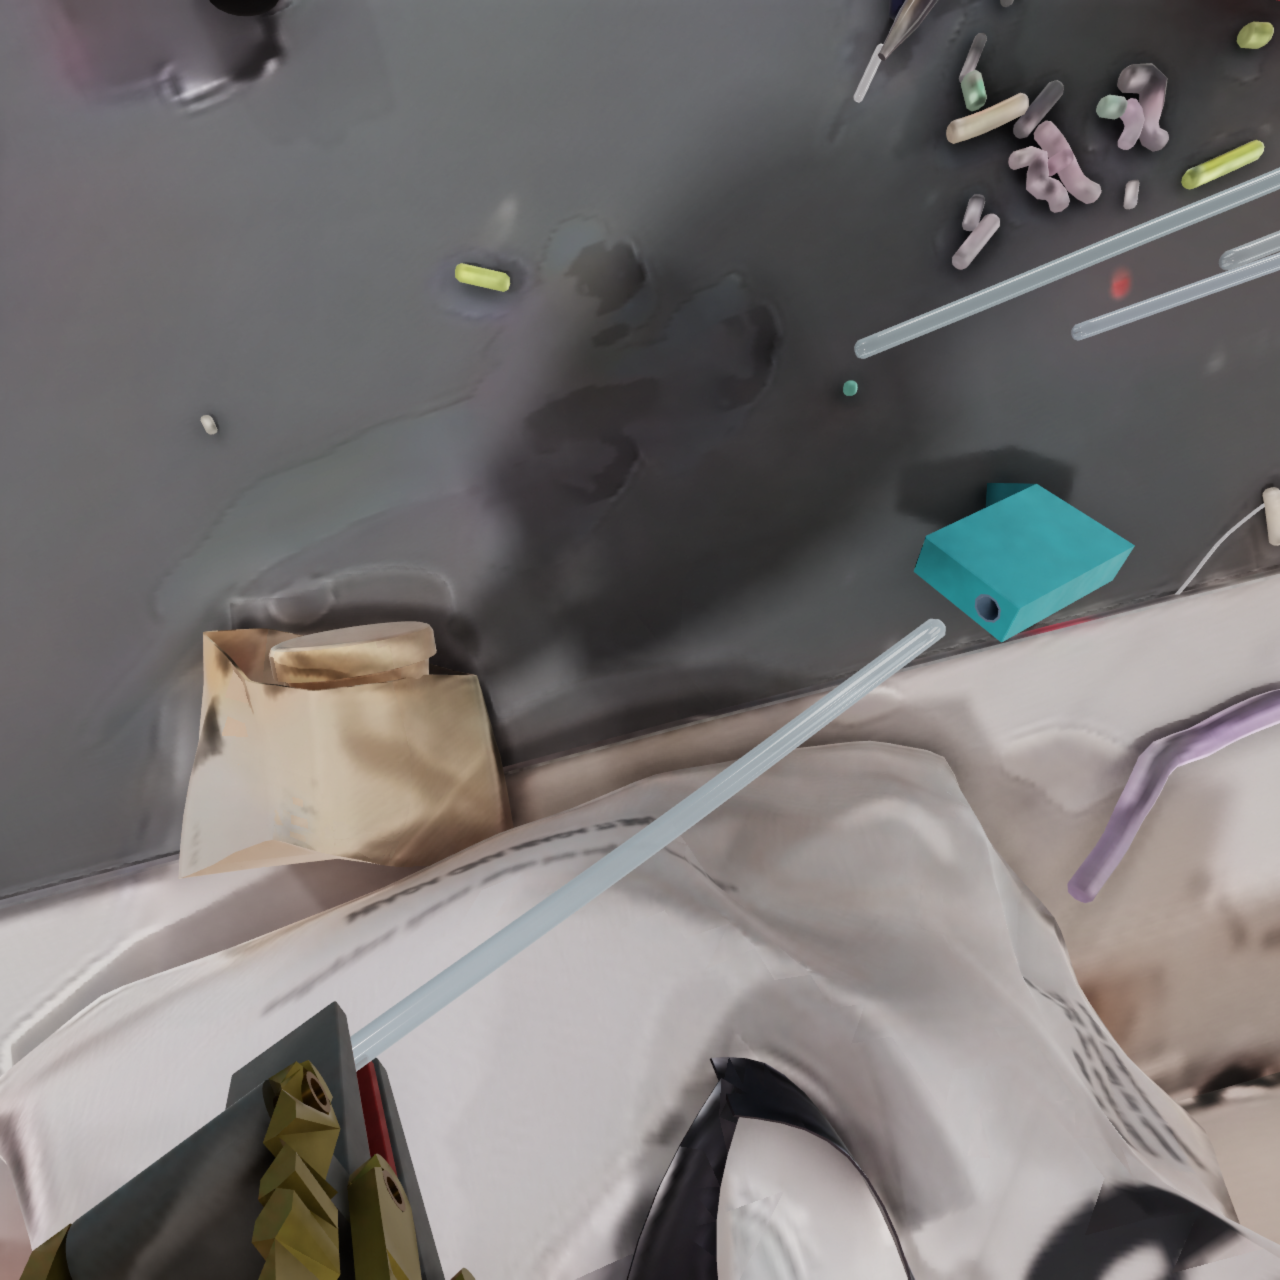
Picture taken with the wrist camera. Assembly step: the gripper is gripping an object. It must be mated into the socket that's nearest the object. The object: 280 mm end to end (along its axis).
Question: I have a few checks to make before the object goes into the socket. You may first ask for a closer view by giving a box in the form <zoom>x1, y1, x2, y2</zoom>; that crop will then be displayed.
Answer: <zoom>850, 520, 1020, 690</zoom>
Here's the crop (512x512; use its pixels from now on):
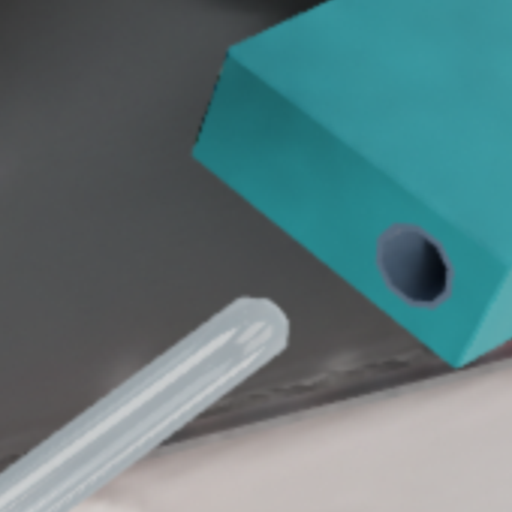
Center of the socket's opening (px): [414, 266]
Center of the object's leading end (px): [272, 315]
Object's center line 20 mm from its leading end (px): [139, 414]
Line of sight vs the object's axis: 51°
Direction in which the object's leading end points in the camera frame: [0.80, -0.50, 0.34]
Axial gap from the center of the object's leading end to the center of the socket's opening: 17 mm
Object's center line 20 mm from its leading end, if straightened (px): [125, 393]
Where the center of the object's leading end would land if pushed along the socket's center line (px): [391, 252]

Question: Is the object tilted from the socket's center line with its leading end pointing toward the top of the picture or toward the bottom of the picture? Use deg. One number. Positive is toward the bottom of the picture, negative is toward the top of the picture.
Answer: -7

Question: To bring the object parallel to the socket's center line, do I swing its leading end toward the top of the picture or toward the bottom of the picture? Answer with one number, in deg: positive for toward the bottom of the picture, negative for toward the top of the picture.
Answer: 7

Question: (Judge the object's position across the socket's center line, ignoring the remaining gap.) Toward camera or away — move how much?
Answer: 2 mm toward the camera.

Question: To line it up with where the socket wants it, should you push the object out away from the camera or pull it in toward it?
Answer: Pull in
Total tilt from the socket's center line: 7°
